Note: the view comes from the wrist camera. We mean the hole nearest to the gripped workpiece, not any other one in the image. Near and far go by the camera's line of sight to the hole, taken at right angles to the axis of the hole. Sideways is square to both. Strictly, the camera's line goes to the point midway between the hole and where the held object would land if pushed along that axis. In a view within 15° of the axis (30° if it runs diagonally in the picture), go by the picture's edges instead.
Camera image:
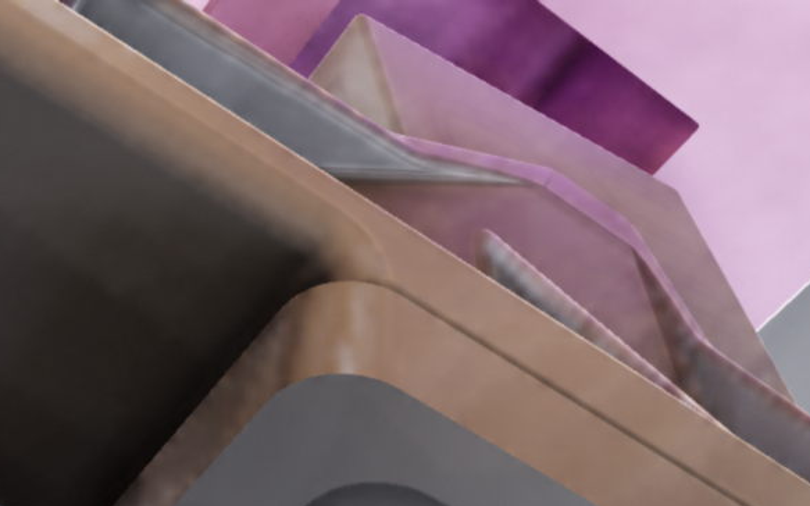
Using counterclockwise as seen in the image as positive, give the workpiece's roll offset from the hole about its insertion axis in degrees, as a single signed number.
5
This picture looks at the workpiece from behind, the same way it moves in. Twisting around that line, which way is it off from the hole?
Counterclockwise.
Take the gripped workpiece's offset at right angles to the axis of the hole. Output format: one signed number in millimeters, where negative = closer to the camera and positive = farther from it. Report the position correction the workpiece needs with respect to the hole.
-3.0
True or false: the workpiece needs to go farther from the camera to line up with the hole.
False
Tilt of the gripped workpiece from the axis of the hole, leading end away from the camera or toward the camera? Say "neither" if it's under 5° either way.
neither
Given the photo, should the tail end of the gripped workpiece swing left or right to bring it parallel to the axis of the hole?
Right
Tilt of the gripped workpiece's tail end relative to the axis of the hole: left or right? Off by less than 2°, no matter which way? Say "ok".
Left
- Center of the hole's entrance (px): [429, 187]
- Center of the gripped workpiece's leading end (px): [400, 253]
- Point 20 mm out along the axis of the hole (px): [479, 278]
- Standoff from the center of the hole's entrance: 5.6 mm
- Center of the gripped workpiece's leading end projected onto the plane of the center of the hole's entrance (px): [388, 228]
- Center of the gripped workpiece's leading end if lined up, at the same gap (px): [442, 211]
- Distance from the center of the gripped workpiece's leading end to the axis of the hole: 7.8 mm
